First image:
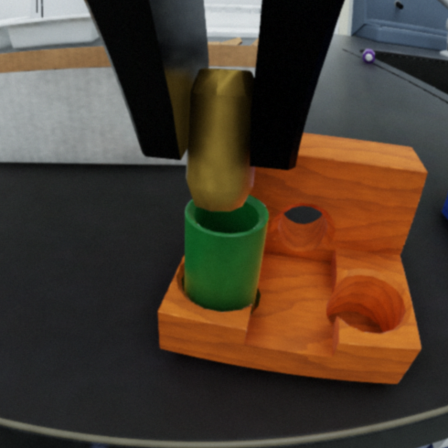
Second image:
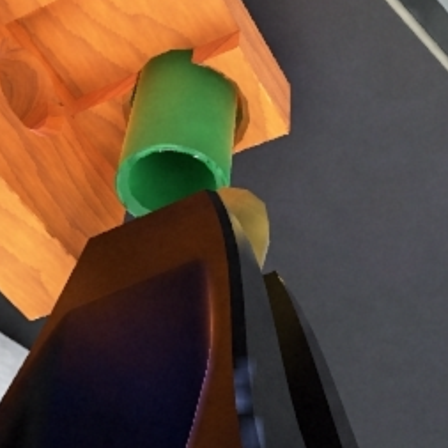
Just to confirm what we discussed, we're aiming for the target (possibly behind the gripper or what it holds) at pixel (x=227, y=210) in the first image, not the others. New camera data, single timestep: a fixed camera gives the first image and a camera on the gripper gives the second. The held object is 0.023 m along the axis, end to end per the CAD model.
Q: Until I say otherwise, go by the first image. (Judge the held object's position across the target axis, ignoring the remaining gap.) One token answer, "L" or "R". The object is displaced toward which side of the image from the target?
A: L
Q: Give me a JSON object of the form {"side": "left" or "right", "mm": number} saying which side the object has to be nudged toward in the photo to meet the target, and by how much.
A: {"side": "right", "mm": 2}
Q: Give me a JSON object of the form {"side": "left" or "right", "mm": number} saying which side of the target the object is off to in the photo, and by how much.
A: {"side": "left", "mm": 2}
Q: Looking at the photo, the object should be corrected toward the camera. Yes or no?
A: No
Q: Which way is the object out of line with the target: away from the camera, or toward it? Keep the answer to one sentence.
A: It is out of line toward the camera.
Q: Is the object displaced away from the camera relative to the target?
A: No
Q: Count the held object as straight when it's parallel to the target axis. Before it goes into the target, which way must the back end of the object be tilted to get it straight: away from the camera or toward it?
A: The back end must be tilted 13° toward the camera.
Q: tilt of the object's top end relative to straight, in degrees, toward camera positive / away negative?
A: -13°
